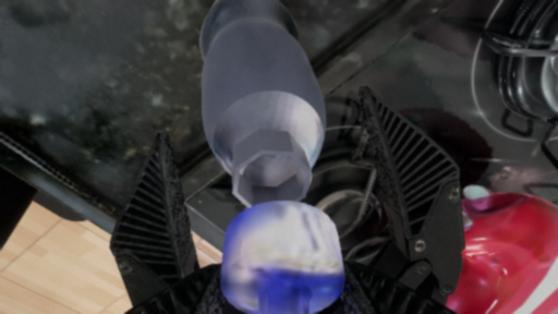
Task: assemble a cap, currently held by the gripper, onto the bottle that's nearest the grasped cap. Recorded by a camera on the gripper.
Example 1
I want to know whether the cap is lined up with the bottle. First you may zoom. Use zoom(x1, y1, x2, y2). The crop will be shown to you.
zoom(170, 84, 400, 314)
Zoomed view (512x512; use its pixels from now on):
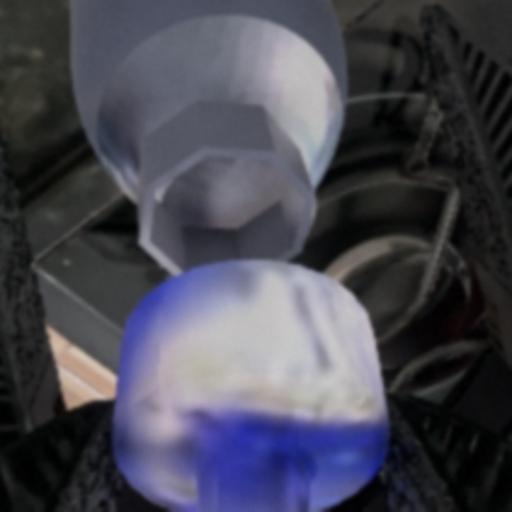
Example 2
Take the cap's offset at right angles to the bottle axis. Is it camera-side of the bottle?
No.
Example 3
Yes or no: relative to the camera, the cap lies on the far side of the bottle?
Yes
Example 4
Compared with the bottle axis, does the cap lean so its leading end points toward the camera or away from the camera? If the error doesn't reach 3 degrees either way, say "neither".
toward
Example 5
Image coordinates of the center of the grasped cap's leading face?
(247,344)
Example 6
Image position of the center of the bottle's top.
(227,220)
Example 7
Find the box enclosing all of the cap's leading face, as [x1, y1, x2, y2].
[121, 256, 373, 417]
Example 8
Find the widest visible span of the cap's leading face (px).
252 px
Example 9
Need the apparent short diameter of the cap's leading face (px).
161 px
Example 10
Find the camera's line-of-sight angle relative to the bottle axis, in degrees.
38 degrees
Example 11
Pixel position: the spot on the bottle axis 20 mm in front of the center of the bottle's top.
(245,324)
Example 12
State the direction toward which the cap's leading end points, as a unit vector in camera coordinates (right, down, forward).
[-0.02, -0.63, 0.77]
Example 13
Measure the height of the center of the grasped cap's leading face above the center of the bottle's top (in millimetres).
19.3 mm
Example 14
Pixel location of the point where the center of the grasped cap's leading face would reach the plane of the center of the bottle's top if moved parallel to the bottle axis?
(229,243)
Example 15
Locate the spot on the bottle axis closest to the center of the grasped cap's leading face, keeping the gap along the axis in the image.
(245,320)
